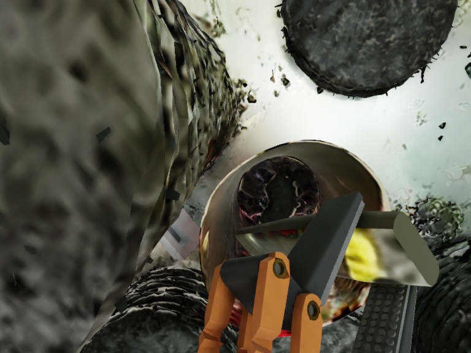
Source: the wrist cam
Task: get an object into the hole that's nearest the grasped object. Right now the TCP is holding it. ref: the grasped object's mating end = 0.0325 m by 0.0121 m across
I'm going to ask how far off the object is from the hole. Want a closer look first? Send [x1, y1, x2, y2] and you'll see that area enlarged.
[100, 120, 320, 340]
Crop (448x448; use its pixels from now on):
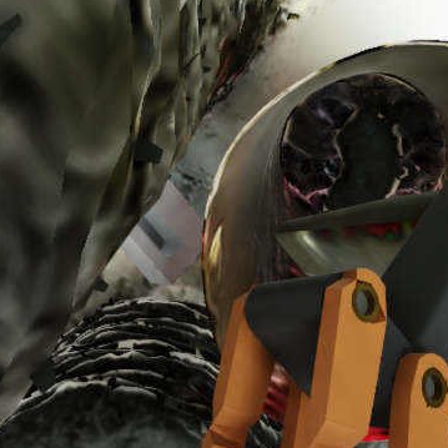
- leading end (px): (297, 248)
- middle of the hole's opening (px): (158, 231)
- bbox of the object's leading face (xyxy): [274, 220, 320, 275]
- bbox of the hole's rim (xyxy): [135, 204, 181, 257]
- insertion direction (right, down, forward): [-0.57, 0.18, 0.80]
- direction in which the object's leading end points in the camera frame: [-0.49, 0.17, 0.85]
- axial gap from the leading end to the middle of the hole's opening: 135 mm
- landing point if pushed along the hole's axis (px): (168, 248)
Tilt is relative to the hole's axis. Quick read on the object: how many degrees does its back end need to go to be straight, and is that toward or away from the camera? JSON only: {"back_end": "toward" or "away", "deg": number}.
{"back_end": "away", "deg": 6}
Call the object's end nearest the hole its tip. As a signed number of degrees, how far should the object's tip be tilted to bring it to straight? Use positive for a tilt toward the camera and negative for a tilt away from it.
+6°
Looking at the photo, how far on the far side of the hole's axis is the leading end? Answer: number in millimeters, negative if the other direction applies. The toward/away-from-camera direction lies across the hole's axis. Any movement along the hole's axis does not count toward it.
7
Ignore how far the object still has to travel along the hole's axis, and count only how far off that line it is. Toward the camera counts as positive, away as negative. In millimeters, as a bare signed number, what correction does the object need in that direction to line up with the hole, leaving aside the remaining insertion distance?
7
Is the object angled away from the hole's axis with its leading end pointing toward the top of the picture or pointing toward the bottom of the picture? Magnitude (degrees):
1° up
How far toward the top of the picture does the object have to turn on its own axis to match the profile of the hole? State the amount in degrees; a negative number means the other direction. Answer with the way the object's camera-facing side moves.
0
